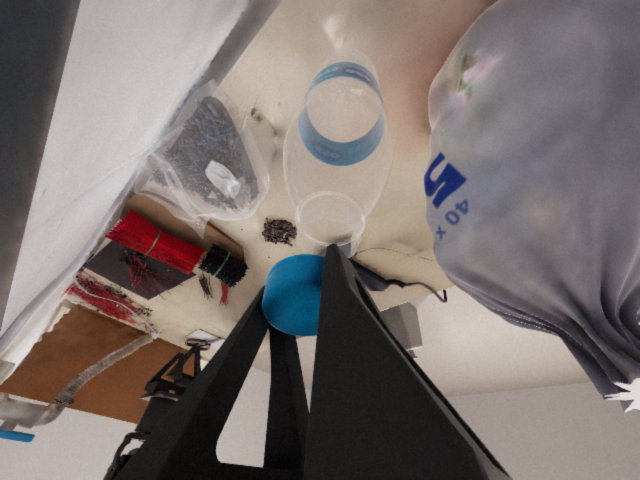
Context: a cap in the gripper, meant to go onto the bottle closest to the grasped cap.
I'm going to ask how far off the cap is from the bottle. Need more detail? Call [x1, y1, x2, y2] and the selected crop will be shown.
[230, 190, 400, 360]
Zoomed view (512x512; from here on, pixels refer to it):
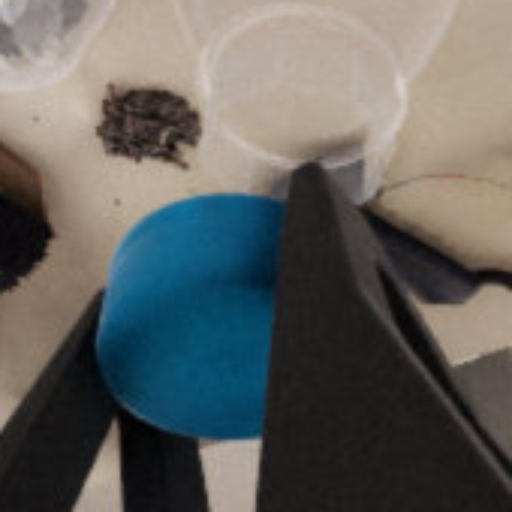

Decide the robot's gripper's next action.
Swing the cap's back end 6° left and 9° away from the camera, pivoting on its leading end. Shift the cap 5.9 mm right and 13.2 mm towards the camera. Then push it straight on.
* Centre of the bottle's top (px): [293, 155]
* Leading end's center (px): [231, 283]
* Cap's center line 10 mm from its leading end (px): [229, 341]
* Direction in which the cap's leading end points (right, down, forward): [-0.01, -0.60, 0.80]
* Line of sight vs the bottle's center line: 46°
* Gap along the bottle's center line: 12.7 mm
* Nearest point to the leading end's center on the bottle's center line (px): [285, 228]
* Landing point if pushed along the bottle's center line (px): [243, 212]
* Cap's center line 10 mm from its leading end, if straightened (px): [220, 348]
